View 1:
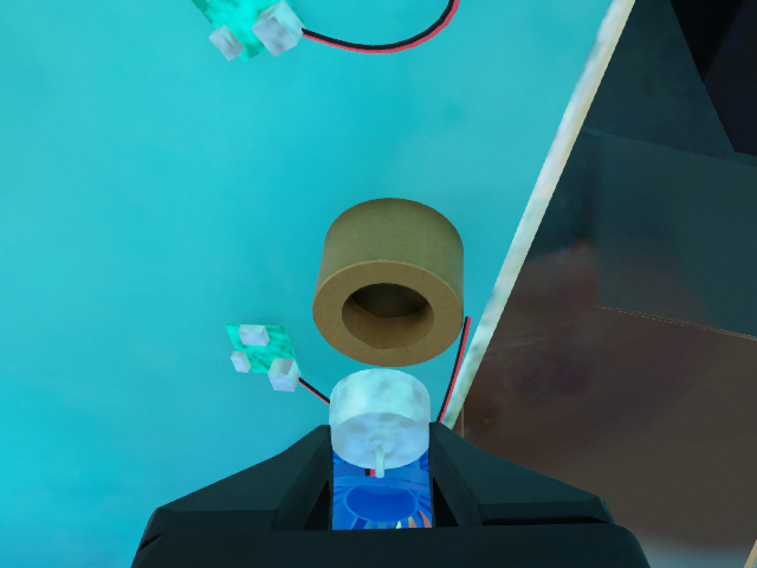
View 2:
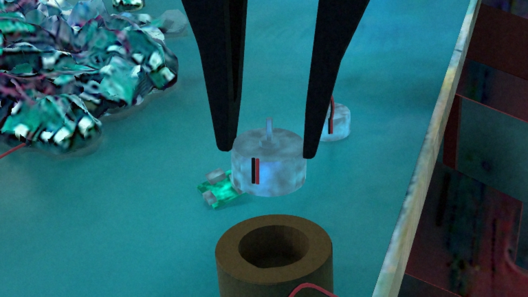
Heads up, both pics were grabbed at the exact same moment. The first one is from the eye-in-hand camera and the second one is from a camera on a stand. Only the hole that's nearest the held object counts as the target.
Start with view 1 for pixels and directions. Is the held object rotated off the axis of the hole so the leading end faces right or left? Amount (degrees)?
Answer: Left, 4 deg
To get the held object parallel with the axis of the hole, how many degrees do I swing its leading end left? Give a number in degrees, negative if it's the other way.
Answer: -4
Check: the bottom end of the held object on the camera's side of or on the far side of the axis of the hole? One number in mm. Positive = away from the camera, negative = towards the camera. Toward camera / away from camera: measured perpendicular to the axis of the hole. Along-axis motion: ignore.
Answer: 0.3
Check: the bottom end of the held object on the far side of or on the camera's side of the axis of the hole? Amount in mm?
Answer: Far side, 0.3 mm
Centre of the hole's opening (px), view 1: (387, 317)
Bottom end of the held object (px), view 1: (379, 400)
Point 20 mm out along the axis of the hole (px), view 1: (381, 375)
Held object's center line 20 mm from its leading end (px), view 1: (379, 471)
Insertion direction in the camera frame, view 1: [0.08, -0.68, 0.73]
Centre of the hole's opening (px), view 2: (273, 245)
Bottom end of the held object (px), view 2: (268, 176)
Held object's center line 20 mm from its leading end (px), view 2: (269, 121)
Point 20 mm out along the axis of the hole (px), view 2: (269, 196)
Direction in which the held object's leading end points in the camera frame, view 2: [-0.01, 0.87, 0.49]
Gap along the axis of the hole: 27.6 mm
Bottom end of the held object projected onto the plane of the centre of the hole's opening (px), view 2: (273, 246)
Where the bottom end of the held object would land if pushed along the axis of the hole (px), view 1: (387, 318)
